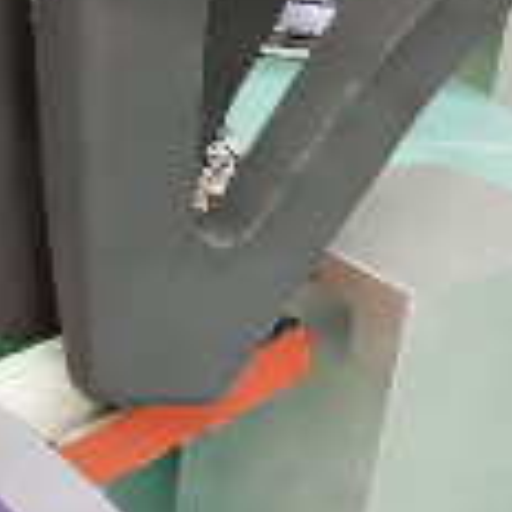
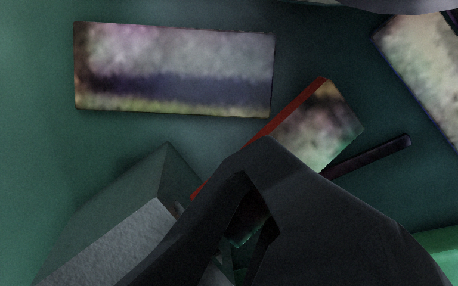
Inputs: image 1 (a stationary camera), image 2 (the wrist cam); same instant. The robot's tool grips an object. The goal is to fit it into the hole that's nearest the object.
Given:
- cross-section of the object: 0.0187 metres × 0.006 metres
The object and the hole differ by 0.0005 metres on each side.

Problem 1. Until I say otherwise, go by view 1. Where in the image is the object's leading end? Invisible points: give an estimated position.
(247, 324)
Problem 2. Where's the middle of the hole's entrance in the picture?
(285, 300)
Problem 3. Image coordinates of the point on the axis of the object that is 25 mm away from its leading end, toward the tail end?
(43, 420)
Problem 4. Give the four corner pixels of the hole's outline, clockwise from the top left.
(232, 236), (356, 306), (344, 370), (225, 294)
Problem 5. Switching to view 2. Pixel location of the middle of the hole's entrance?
(198, 231)
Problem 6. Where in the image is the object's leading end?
(212, 223)
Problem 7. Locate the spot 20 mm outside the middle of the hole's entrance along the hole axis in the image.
(261, 186)
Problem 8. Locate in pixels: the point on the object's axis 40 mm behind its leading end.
(323, 120)
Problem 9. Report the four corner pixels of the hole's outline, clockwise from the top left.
(175, 198), (221, 252), (222, 265), (174, 209)
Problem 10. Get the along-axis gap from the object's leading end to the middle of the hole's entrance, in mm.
3.4 mm
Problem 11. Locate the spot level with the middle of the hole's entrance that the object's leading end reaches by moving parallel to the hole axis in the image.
(202, 231)
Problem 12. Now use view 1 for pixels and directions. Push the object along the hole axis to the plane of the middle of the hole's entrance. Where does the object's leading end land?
(272, 318)
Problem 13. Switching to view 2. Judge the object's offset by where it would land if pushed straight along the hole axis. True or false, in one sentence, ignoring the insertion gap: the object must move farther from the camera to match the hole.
False, it must not move farther from the camera.
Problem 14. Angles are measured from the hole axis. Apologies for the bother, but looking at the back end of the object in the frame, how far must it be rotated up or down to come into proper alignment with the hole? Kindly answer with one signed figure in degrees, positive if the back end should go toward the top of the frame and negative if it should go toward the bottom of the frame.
-7.3°
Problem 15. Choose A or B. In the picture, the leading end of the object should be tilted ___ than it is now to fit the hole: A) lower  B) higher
B
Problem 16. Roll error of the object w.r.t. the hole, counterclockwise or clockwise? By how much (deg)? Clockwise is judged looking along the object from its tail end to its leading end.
counterclockwise, 9.7 deg
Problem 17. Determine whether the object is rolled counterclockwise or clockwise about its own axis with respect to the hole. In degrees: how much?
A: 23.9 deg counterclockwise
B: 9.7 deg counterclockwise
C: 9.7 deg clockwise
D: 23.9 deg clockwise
B
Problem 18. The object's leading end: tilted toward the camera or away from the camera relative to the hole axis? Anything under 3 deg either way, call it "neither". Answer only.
toward
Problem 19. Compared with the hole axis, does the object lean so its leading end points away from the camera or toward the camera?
toward
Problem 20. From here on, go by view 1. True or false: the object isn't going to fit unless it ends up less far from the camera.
True
